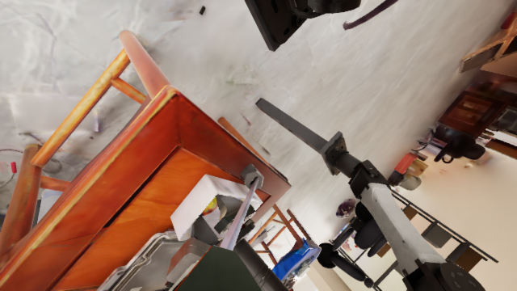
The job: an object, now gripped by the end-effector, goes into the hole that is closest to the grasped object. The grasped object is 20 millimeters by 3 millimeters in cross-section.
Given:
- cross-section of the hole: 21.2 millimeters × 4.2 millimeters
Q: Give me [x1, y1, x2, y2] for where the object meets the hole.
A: [180, 130, 280, 230]
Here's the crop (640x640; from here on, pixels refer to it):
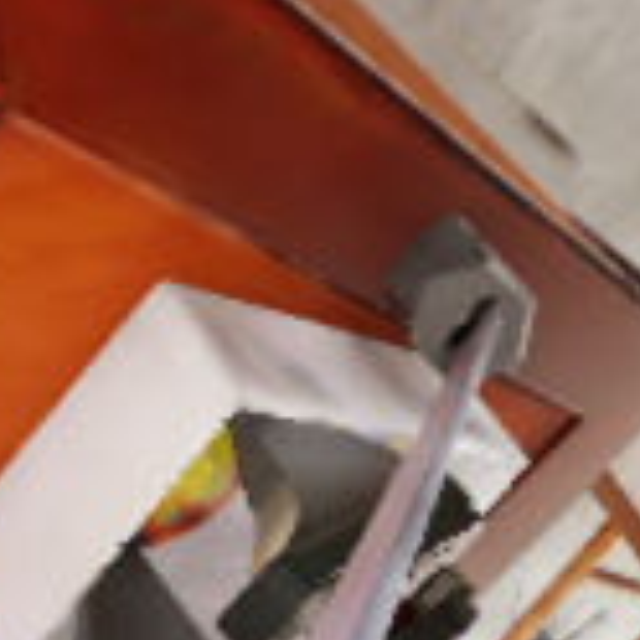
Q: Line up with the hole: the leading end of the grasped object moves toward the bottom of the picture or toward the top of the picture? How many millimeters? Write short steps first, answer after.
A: Leading end at (476, 346), hole at (467, 324)
Gap along the axis ≈ 1.9 mm
Pushed straight in, it lands at (477, 346)
Its miss has a component of 21.5 px toward the bottom of the picture
Scale that way ≈ 3.67 px/mm
Offset = 21.5 / 3.67 = 5.9 mm
Answer: 5.9 mm up
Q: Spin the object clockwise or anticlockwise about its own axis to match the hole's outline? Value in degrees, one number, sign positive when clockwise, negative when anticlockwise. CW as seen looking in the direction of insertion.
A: 5
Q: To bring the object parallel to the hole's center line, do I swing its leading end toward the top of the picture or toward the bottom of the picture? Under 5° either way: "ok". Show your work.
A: Leading end at (476, 346)
50 mm back along its center line: (461, 378)
If it were straight, that would be at (449, 367)
The difference has a component of 11.5 px toward the bottom of the picture
At about 4.36 px/mm, that's 11.5 / 4.36 = 2.6 mm
Its back end leans asin(2.6 / 50) = 3° that way, so its leading end points toward the top of the picture
Answer: ok
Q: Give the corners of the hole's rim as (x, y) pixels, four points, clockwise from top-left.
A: (488, 291), (499, 302), (446, 357), (435, 347)
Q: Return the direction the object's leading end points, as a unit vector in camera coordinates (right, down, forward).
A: [0.05, 0.06, 1.00]
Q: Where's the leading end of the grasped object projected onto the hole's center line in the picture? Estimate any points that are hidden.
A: (466, 325)
